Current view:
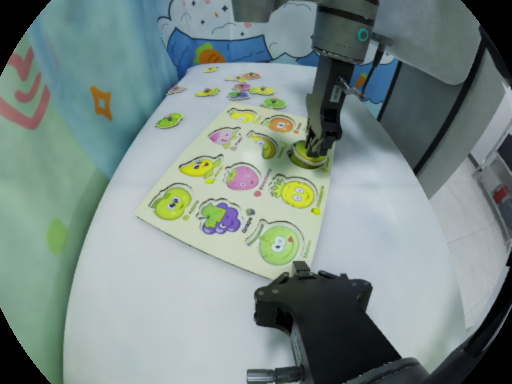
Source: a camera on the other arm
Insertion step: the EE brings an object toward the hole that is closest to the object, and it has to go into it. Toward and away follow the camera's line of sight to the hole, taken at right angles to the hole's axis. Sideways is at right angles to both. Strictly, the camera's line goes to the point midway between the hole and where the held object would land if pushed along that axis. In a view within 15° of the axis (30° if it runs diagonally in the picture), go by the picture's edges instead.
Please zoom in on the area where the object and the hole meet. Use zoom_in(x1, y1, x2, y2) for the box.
zoom_in(260, 110, 360, 210)
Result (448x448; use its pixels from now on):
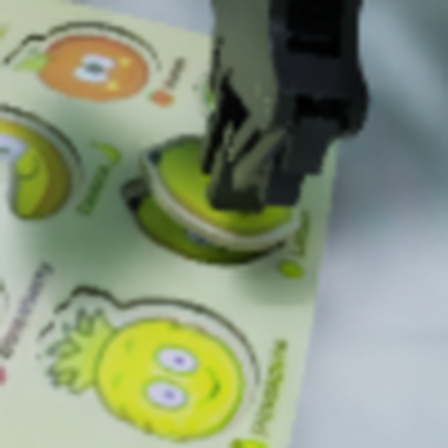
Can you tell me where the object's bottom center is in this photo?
(219, 193)
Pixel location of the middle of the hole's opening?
(205, 211)
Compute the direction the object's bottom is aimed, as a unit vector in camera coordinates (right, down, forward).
[-0.17, 0.55, 0.82]
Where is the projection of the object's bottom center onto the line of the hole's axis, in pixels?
(210, 193)
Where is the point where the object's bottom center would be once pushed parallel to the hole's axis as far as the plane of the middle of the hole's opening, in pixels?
(214, 211)
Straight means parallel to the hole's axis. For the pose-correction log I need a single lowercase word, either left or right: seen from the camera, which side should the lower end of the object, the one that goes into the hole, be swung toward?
right
